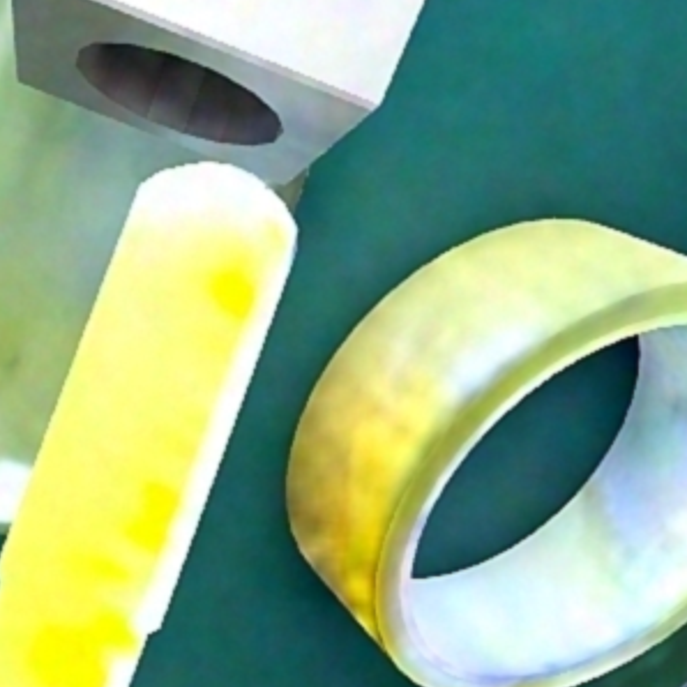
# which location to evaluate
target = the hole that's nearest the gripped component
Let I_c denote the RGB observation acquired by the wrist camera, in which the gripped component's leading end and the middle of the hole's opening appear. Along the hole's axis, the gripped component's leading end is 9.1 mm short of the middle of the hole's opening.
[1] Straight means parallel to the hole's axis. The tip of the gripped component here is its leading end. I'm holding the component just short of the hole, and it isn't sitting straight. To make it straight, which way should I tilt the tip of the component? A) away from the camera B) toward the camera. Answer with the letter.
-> B
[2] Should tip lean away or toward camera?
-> toward
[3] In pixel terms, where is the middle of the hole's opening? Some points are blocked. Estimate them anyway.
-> (177, 97)
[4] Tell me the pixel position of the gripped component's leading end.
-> (221, 204)
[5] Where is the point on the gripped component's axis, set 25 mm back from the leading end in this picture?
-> (153, 388)
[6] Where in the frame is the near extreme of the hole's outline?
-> (187, 58)
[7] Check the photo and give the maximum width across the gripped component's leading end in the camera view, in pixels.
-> 143
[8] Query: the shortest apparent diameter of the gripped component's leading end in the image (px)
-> 91
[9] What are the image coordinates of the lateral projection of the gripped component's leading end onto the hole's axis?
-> (148, 177)
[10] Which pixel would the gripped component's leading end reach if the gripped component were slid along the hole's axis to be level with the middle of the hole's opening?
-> (252, 125)
